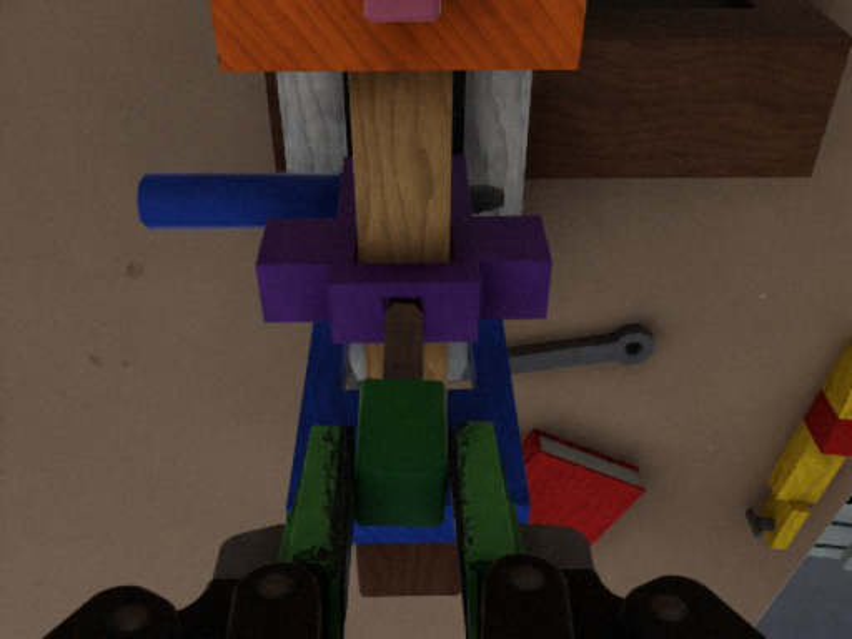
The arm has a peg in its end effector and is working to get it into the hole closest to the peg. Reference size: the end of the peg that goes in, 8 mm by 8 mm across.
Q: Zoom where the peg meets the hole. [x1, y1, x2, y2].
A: [260, 160, 540, 440]
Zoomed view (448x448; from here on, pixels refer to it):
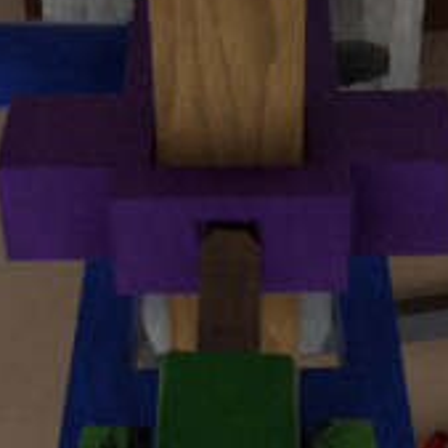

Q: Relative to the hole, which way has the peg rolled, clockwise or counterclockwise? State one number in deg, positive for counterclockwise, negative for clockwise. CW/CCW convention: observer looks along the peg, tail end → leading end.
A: -3

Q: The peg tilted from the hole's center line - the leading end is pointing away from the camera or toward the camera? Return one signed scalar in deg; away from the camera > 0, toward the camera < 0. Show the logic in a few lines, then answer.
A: Leading end at [229, 244]
30 mm back along its center line: [226, 402]
If it were straight, that would be at [228, 394]
The difference has a component of 9.0 px away from the camera
At about 6.11 px/mm, that's 9.0 / 6.11 = 1.5 mm
Its tail end leans asin(1.5 / 30) = 3° that way, so its leading end points toward the camera
So: -3

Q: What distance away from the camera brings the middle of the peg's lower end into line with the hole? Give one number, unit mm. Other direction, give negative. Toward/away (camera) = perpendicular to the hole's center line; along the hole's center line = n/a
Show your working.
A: Leading end at [229, 244], hole at [231, 247]
Gap along the axis ≈ 13.2 mm
Pushed straight in, it lands at [229, 189]
Its miss has a component of 57.8 px toward the camera
Scale that way ≈ 5.52 px/mm
Offset = 57.8 / 5.52 = 10.5 mm
So: 10.5
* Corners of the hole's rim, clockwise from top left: [199, 222], [262, 221], [262, 271], [201, 272]
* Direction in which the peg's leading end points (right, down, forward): [-0.01, -0.64, 0.77]
